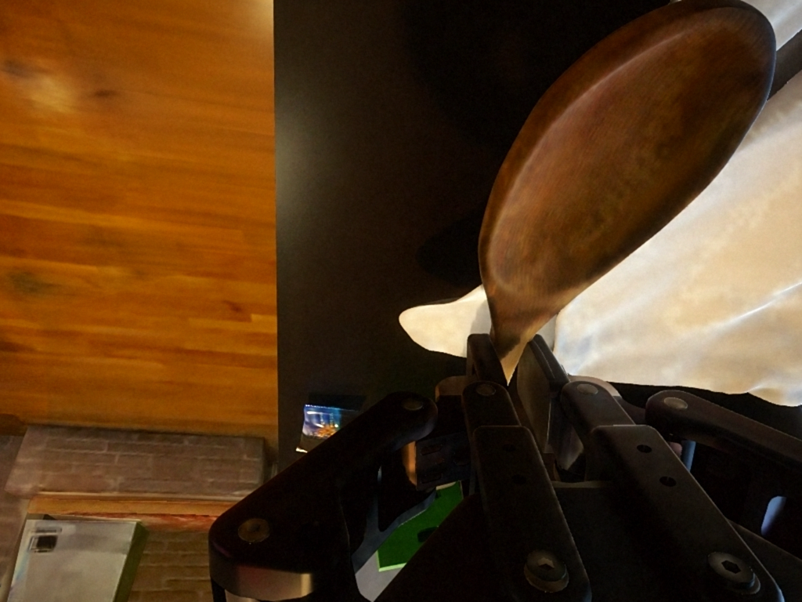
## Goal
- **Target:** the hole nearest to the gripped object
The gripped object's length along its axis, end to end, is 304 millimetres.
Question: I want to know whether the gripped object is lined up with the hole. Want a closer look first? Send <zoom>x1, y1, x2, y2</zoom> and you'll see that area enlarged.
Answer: <zoom>370, 450, 470, 550</zoom>
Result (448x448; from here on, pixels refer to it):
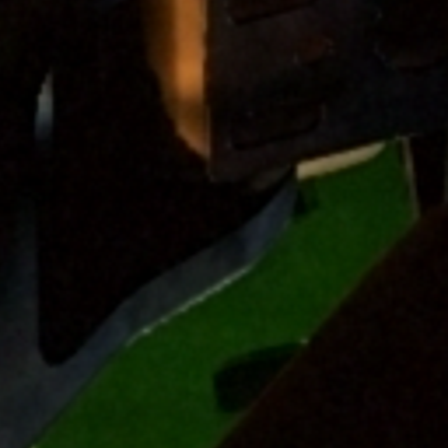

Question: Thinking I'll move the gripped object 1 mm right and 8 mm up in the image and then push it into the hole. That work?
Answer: Yes. It's already straight, so go ahead.

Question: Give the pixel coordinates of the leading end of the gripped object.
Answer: [299, 153]

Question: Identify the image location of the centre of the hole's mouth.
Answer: [249, 196]

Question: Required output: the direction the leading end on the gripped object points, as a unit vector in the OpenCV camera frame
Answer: [-0.06, 0.53, 0.84]

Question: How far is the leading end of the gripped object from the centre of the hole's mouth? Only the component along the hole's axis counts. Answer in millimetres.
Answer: Unclear from nearly end-on: roughly 44 to 87 mm. A side view would help.

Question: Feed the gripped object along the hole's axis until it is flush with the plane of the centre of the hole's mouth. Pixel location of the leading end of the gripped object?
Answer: [244, 247]
